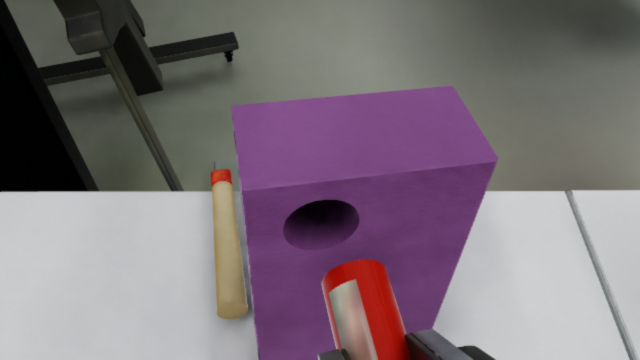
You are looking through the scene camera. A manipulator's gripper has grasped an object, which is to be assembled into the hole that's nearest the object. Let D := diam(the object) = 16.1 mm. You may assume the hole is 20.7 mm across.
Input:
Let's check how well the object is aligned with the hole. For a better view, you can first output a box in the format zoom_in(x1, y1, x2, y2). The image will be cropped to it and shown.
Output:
zoom_in(200, 130, 430, 360)
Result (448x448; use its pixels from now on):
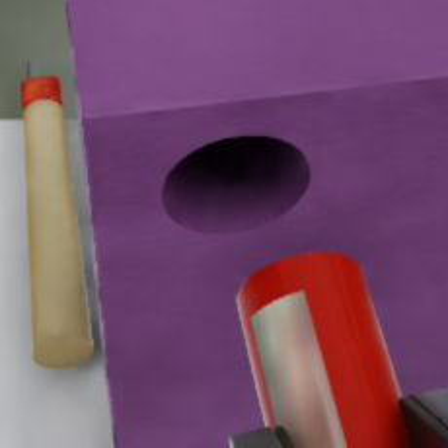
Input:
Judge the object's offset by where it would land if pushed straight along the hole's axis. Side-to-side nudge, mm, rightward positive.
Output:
-4.5 mm
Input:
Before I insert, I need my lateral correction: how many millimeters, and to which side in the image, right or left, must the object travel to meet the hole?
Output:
4.5 mm, left
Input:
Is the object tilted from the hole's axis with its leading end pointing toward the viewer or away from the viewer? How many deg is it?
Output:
Toward, 4 degrees
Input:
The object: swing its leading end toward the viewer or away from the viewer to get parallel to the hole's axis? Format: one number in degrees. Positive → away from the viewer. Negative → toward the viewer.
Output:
4
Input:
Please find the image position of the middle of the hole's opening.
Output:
(236, 187)
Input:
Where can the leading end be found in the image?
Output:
(298, 285)
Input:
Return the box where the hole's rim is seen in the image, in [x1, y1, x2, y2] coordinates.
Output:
[161, 135, 310, 234]
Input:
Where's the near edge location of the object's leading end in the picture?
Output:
(291, 254)
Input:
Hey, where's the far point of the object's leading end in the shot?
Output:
(305, 313)
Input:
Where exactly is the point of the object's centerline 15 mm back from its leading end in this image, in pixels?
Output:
(329, 397)
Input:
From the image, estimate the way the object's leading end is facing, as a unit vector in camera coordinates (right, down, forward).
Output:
[-0.20, -0.76, 0.62]
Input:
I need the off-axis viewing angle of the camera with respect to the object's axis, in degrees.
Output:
63 degrees
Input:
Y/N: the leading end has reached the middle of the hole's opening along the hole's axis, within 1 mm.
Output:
No
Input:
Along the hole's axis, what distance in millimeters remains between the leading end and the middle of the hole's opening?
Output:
17.1 mm
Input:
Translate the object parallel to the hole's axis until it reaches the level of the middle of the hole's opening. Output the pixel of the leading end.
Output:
(269, 181)
